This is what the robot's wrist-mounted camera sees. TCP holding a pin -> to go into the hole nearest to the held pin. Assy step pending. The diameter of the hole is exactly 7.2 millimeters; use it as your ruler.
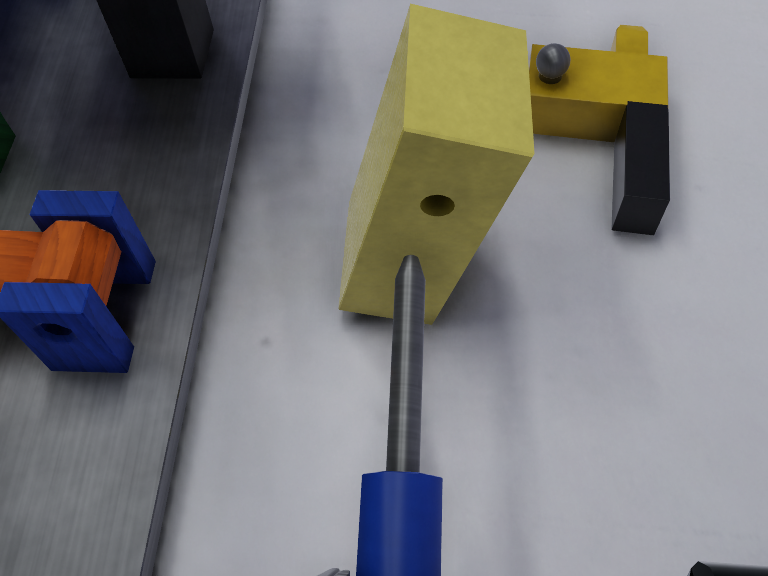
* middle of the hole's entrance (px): (437, 205)
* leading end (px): (411, 257)
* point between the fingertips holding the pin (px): (398, 572)
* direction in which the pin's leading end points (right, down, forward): [0.05, -0.92, 0.39]
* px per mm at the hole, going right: 4.8

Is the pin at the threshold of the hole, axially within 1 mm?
no
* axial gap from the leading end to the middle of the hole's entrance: 13.6 mm
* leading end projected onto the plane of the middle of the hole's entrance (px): (413, 203)

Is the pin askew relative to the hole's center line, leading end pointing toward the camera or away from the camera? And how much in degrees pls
toward, 9°

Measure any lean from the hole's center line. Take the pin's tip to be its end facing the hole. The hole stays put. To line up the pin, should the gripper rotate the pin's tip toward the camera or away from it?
Rotate the tip 9° away from the camera.

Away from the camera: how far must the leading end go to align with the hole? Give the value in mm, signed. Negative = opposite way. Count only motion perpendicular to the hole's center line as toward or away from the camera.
+0.6
